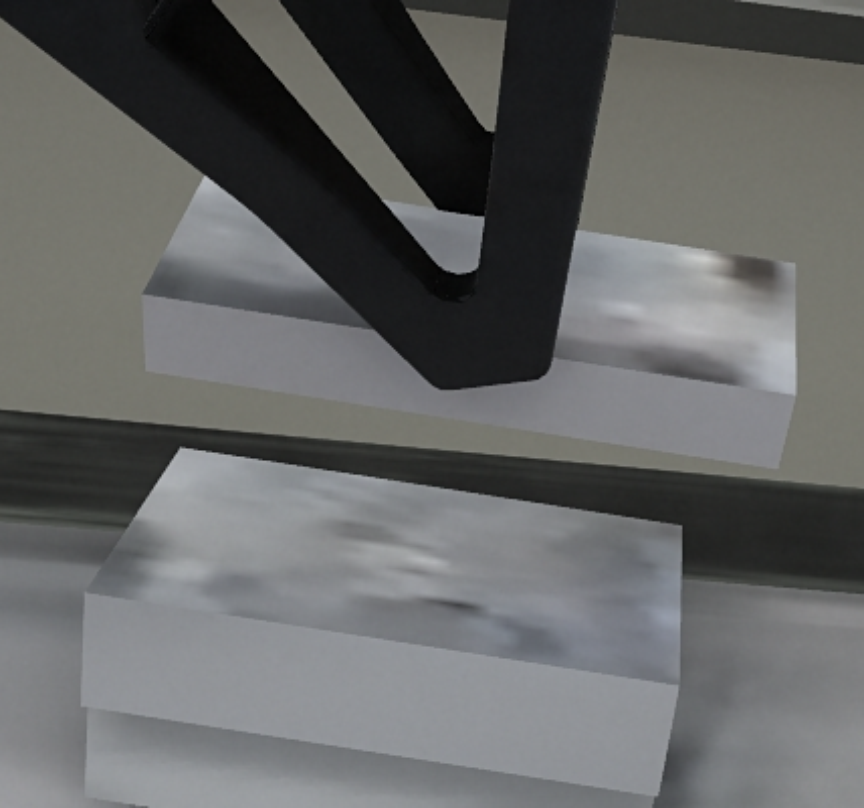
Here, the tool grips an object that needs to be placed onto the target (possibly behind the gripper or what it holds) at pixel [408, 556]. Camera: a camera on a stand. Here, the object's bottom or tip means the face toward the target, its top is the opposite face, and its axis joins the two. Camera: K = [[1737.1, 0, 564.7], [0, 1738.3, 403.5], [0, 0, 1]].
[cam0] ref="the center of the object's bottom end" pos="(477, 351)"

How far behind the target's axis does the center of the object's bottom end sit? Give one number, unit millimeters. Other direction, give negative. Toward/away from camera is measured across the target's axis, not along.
-4

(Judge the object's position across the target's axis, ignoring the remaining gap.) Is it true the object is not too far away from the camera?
Yes

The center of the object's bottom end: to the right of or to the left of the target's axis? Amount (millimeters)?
6 mm right

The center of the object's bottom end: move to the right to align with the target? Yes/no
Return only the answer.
No

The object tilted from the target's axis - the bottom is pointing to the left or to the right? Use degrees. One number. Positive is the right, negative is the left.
1

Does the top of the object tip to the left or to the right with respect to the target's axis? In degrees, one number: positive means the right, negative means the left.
-1

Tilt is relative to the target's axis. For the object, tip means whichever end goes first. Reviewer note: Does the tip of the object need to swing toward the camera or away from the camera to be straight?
The tip needs to swing 15° toward the camera.

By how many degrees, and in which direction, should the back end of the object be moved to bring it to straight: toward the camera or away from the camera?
15°, away from the camera

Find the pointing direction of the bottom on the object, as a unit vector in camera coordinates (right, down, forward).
[-0.11, 0.78, 0.61]

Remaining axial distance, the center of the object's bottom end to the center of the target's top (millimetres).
33 mm

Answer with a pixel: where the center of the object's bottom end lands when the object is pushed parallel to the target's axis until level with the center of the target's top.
(449, 575)

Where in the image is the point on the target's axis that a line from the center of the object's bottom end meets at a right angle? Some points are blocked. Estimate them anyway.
(433, 334)
